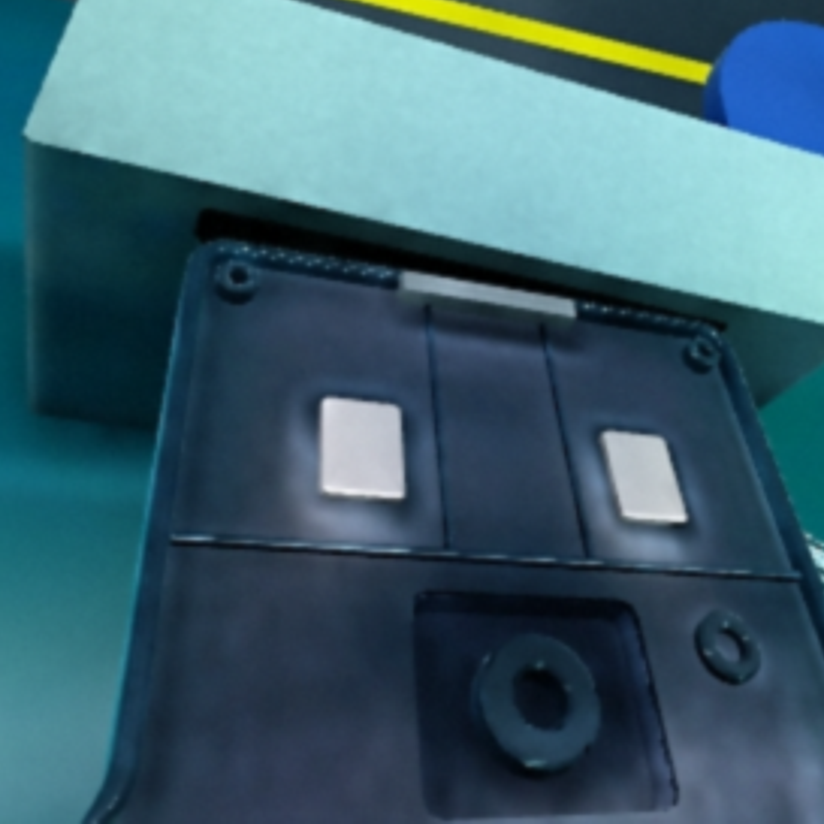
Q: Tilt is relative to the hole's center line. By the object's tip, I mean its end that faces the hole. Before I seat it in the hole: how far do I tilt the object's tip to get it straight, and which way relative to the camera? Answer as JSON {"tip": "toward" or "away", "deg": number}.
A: {"tip": "toward", "deg": 10}
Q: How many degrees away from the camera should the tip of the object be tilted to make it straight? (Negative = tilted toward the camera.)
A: -10°
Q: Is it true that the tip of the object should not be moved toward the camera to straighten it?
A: No
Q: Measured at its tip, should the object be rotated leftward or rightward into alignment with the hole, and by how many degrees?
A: Rightward, 7°
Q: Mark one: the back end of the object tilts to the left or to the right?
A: right
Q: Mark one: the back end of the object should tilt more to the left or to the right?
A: left
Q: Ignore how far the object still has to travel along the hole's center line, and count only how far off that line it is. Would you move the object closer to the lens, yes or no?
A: No
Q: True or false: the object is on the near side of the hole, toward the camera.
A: True
